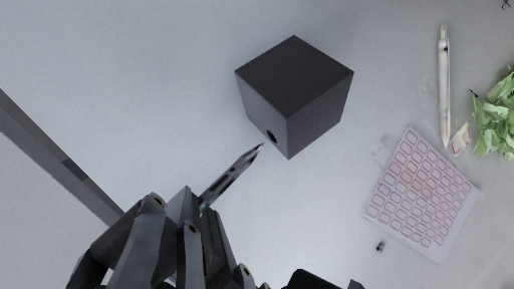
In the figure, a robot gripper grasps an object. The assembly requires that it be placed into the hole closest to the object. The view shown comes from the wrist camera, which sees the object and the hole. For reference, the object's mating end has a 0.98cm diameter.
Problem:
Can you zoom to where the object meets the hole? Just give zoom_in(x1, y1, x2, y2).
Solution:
zoom_in(200, 100, 310, 210)
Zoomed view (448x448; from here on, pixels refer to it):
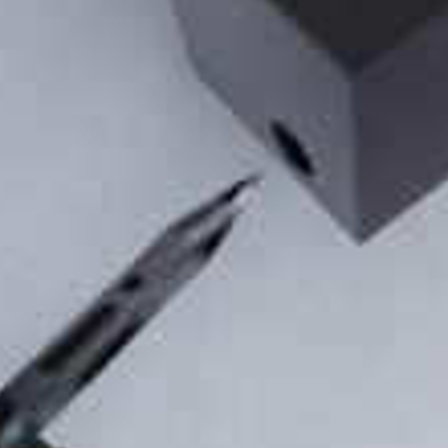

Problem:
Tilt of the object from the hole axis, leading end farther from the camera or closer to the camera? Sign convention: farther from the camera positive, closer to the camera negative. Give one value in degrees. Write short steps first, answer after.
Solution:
If it were straight, the object would be seen about 76° from end-on
It's seen about 80° from end-on
Its back end leans 80 - 76 = 4° farther from the camera, so its leading end points closer to the camera
Final answer: -4

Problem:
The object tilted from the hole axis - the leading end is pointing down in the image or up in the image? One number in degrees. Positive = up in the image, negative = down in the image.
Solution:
9

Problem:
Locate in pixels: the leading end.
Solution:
(261, 172)

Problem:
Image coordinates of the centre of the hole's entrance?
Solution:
(292, 148)

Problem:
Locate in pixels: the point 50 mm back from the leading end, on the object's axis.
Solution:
(60, 369)

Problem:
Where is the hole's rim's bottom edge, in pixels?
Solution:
(311, 176)

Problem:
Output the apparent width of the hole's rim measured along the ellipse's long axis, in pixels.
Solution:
67 px

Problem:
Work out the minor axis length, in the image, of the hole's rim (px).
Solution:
19 px

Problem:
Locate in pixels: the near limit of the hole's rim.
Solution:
(300, 142)

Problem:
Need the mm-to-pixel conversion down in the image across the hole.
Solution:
5.4

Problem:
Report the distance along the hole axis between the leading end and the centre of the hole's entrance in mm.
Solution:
7.3 mm

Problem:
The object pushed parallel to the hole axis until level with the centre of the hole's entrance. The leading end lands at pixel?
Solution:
(293, 149)
